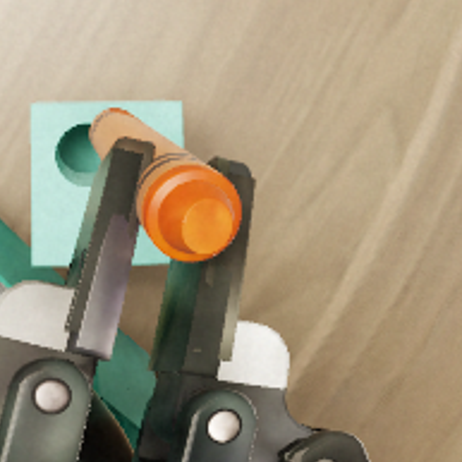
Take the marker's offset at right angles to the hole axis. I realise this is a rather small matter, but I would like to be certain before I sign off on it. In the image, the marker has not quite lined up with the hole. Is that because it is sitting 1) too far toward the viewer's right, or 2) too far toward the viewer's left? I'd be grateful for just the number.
1

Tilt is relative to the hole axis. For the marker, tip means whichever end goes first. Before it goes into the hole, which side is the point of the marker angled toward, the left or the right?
It's angled toward the left.

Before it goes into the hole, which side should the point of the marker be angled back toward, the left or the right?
It should be angled back toward the right.

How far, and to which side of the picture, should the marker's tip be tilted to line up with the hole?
3° to the right

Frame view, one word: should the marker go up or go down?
down

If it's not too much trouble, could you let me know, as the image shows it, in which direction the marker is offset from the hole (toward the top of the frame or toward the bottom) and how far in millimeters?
Toward the top of the frame, 7.1 mm

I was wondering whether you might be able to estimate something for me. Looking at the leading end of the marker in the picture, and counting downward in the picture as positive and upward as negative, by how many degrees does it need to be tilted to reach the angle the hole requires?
+4°

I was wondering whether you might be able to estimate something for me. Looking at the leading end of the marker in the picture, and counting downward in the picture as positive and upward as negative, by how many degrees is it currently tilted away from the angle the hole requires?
-4°
